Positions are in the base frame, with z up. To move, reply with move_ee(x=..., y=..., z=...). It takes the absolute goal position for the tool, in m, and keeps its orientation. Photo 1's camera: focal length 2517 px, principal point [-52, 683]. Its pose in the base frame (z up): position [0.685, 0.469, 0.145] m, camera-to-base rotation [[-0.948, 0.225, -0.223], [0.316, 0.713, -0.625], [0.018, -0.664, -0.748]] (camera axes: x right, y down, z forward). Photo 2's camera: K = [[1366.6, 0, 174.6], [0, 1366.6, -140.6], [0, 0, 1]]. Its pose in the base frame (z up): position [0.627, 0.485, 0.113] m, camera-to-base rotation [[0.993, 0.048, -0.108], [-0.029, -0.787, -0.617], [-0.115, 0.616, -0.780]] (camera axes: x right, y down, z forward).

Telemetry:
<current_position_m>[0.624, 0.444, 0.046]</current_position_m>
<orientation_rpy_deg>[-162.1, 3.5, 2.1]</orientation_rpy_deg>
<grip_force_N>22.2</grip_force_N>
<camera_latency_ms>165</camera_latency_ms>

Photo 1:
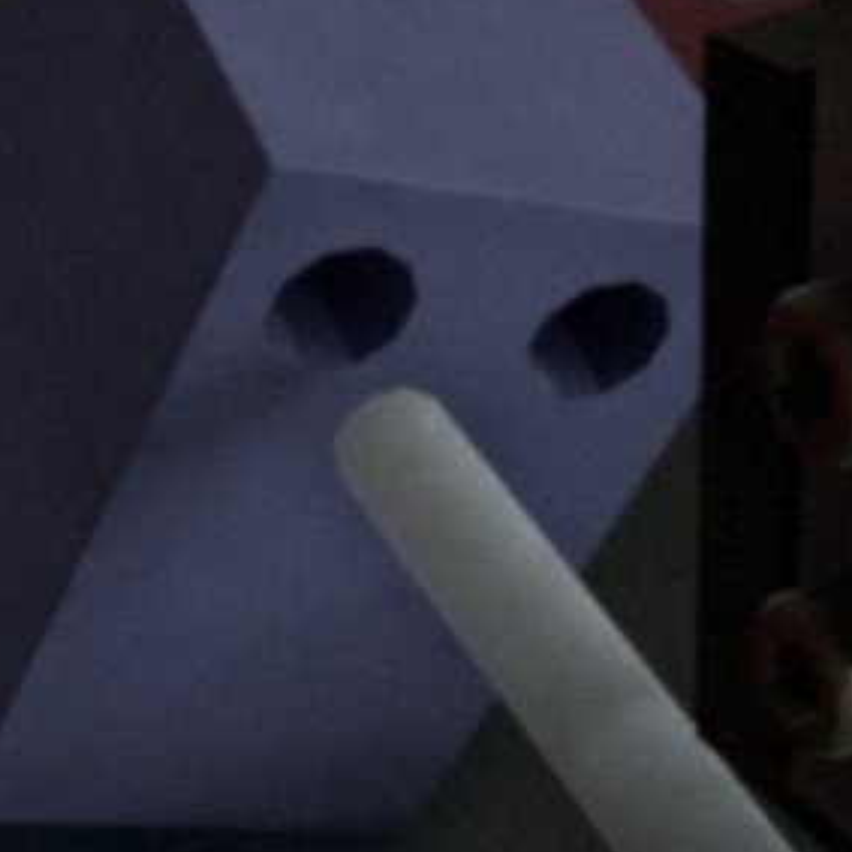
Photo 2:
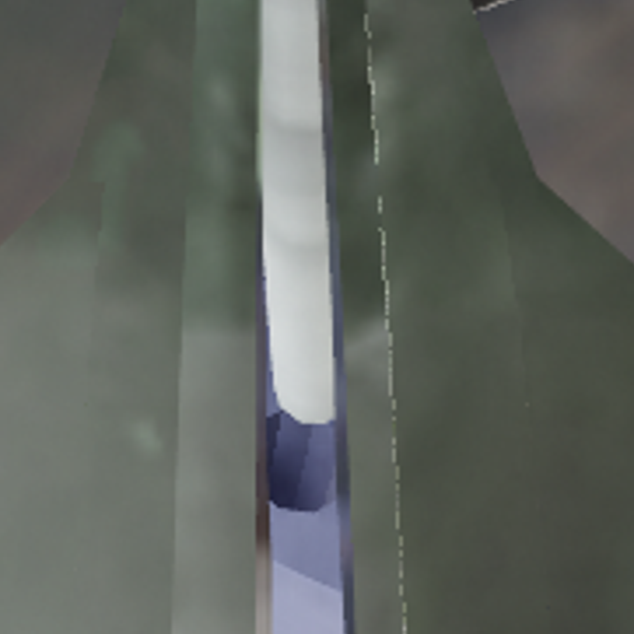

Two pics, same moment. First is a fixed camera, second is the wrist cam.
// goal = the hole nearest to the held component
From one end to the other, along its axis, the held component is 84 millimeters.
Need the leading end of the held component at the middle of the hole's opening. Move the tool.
move_ee(x=0.623, y=0.436, z=0.048)
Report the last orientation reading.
[-162.1, 3.5, 2.1]
